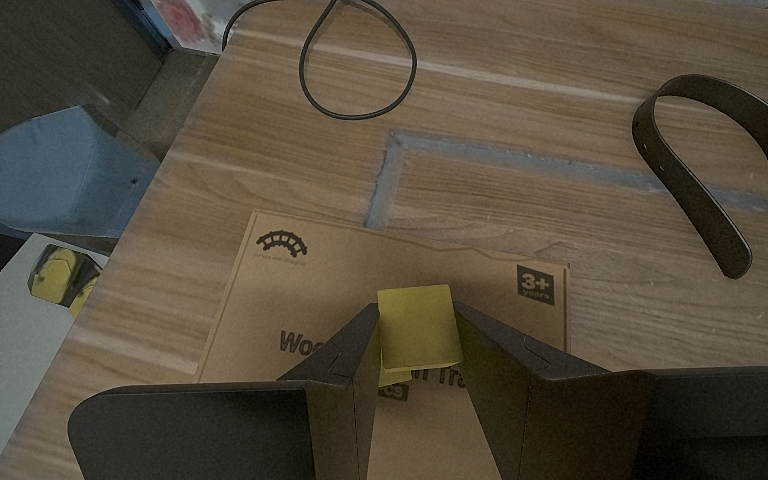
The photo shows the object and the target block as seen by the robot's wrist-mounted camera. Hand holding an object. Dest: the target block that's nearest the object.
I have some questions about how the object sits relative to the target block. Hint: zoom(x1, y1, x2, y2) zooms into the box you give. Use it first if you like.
zoom(320, 250, 500, 430)
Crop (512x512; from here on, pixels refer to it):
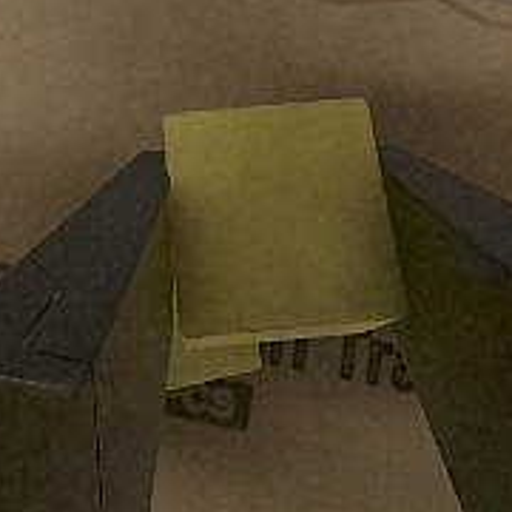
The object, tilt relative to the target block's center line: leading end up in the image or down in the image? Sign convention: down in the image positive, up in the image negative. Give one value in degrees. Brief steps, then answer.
Leading end at (263,244)
20 mm back along its center line: (275,217)
If it were straight, that would be at (278,248)
The difference has a component of 31.5 px up in the image
At about 8.72 px/mm, that's 31.5 / 8.72 = 3.6 mm
Its tail end leans asin(3.6 / 20) = 10° that way, so its leading end points down in the image
=> 10
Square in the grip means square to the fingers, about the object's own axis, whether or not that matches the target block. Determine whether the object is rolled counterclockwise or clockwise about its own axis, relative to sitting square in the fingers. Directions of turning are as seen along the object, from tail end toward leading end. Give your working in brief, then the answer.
Across its leading end, its midline runs from (175,252) to (350,236)
Square in the fingers, that would run from (175,246) to (351,241)
So it's rolled about 3° counterclockwise
=> Counterclockwise
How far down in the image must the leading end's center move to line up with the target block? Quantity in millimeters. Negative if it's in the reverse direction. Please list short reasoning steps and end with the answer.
Leading end at (263,244), target block at (171,304)
Gap along the axis ≈ 21.9 mm
Pushed straight on, it lands at (251,240)
Its miss has a component of 63.6 px up in the image
Scale that way ≈ 6.34 px/mm
Offset = 63.6 / 6.34 = 10.0 mm
=> 10.0
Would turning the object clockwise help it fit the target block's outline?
No.
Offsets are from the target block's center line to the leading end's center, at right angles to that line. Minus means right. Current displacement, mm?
-13.7 mm
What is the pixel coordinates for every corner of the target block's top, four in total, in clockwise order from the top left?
(82,241), (228,209), (264,369), (109,406)
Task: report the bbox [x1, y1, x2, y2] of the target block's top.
[82, 209, 264, 406]
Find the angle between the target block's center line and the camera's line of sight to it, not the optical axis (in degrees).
5
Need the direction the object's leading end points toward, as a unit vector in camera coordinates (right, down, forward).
[0.02, 0.47, 0.88]
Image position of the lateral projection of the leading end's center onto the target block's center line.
(167,319)
